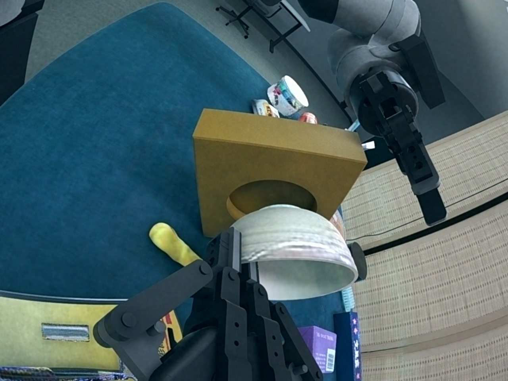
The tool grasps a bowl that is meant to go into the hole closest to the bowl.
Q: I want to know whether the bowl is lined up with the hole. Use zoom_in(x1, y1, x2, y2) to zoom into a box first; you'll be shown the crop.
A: zoom_in(170, 130, 350, 310)
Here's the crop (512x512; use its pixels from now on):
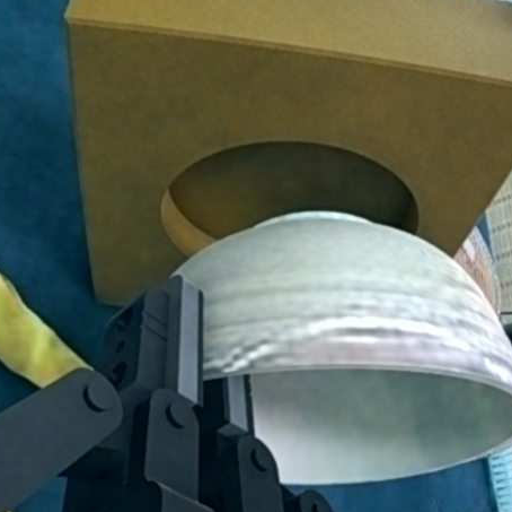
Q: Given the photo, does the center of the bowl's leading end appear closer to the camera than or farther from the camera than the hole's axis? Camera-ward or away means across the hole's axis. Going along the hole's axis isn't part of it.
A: closer
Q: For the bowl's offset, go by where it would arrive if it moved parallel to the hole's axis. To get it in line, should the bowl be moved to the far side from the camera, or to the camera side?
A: To the far side from the camera, 1.3 mm.
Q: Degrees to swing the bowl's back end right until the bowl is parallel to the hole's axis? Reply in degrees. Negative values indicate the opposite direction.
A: -2
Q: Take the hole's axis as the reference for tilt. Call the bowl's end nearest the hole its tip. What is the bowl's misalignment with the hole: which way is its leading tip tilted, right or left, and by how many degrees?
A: Left, 2 degrees
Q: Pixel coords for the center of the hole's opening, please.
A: (289, 225)
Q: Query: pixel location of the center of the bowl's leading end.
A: (314, 256)
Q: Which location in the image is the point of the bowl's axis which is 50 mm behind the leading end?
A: (317, 408)
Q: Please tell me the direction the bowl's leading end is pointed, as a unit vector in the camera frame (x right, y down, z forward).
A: [0.04, -0.79, 0.61]
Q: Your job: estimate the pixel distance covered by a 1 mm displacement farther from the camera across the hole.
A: 1.7
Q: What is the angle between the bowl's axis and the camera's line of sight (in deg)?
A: 59°
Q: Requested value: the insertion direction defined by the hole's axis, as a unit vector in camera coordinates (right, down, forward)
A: [0.07, -0.78, 0.62]
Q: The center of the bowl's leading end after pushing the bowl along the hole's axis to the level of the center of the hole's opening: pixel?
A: (314, 224)
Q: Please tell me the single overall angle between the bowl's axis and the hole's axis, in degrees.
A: 2°
